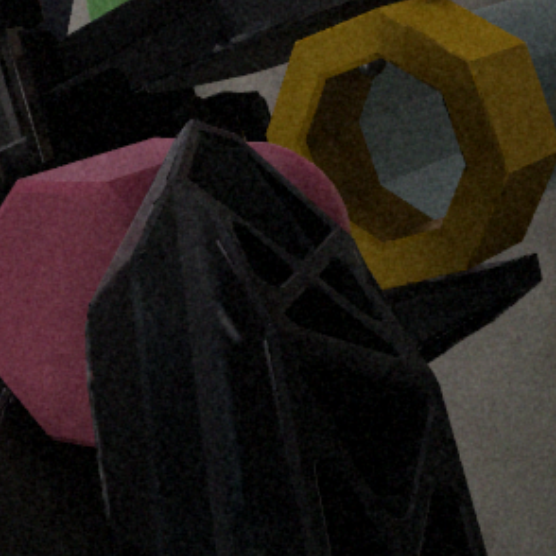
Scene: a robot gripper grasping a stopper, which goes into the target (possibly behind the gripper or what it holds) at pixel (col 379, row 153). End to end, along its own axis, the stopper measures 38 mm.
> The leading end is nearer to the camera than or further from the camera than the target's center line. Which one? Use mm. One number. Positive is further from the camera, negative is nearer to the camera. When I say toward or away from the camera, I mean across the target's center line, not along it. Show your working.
Leading end at (282, 227), target at (379, 153)
Gap along the axis ≈ 25.3 mm
Pushed straight in, it lands at (403, 177)
Its miss has a component of 13.7 px nearer to the camera
Scale that way ≈ 6.25 px/mm
Offset = 13.7 / 6.25 = 2.2 mm
Answer: -2.2
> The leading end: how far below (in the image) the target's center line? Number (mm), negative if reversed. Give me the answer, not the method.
4.1
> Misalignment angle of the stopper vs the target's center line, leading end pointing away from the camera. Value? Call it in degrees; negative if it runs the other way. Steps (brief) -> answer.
Leading end at (282, 227)
30 mm back along its center line: (122, 297)
If it were straight, that would be at (102, 302)
The difference has a component of 19.1 px nearer to the camera
At about 6.53 px/mm, that's 19.1 / 6.53 = 2.9 mm
Its tail end leans asin(2.9 / 30) = 6° that way, so its leading end points further from the camera
Answer: 6
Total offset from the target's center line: 4.6 mm
